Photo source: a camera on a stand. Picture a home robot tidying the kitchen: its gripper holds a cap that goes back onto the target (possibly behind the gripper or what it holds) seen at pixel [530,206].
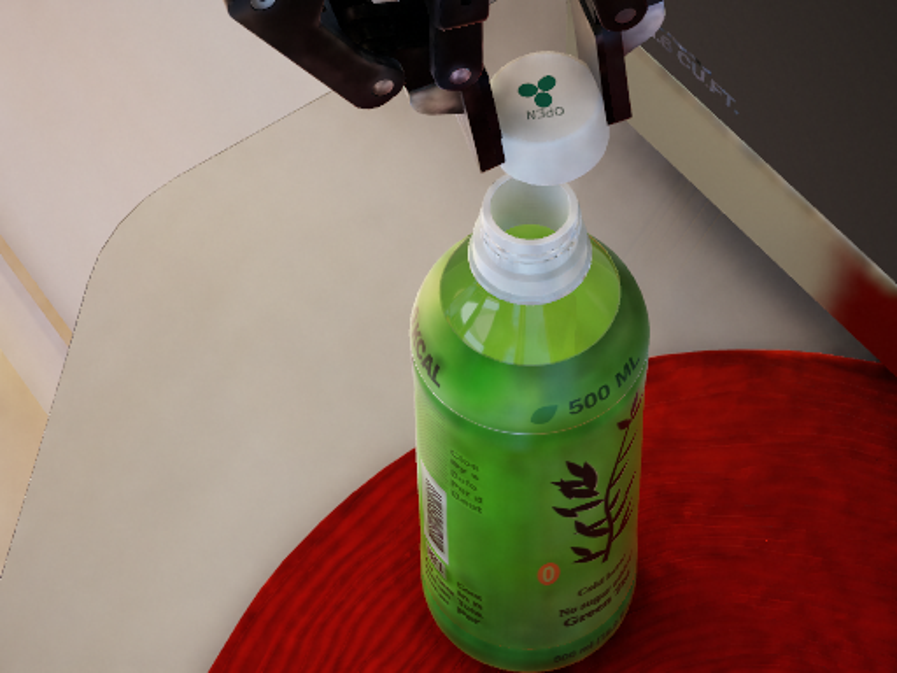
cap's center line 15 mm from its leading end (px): (543, 103)
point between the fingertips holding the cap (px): (543, 116)
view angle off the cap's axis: 36 degrees
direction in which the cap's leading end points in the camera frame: [0.14, 0.52, 0.84]
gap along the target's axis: 28.1 mm
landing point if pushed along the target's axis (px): (549, 205)
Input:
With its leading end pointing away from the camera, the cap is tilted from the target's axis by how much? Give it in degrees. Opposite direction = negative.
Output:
2
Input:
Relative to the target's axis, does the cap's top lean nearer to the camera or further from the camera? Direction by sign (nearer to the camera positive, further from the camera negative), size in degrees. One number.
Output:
2
